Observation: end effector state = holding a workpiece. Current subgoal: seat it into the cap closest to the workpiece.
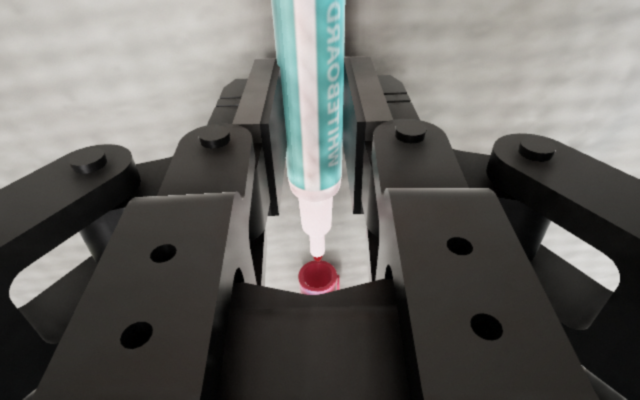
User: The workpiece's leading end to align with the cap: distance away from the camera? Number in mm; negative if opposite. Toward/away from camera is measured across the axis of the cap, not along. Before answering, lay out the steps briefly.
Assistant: Leading end at (317, 259), cap at (317, 274)
Gap along the axis ≈ 11.7 mm
Pushed straight in, it lands at (318, 278)
Its miss has a component of 3.5 px towards the camera
Scale that way ≈ 2.09 px/mm
Offset = 3.5 / 2.09 = 1.7 mm
So: 1.7
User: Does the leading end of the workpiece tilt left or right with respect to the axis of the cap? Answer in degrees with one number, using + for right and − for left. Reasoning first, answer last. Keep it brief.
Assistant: Leading end at (317, 259)
50 mm back along its center line: (313, 151)
If it were straight, that would be at (312, 150)
The difference has a component of 1.5 px right
At about 3.48 px/mm, that's 1.5 / 3.48 = 0.4 mm
Its rear end leans asin(0.4 / 50) = 0° that way
So: 0
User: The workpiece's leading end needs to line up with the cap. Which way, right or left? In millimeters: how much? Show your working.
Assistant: Leading end at (317, 259), cap at (317, 274)
Gap along the axis ≈ 11.7 mm
Pushed straight in, it lands at (318, 278)
Its miss has a component of 1.0 px right
Scale that way ≈ 2.53 px/mm
Offset = 1.0 / 2.53 = 0.4 mm
So: Left, 0.4 mm
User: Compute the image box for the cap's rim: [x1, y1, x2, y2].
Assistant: [303, 263, 332, 287]
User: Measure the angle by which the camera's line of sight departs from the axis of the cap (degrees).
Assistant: 36°
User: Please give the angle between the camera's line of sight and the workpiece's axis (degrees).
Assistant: 38°
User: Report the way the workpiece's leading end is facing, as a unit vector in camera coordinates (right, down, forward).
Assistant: [0.02, 0.73, 0.69]
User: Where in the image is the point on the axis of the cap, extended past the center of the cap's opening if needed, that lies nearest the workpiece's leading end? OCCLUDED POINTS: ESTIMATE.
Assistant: (316, 256)
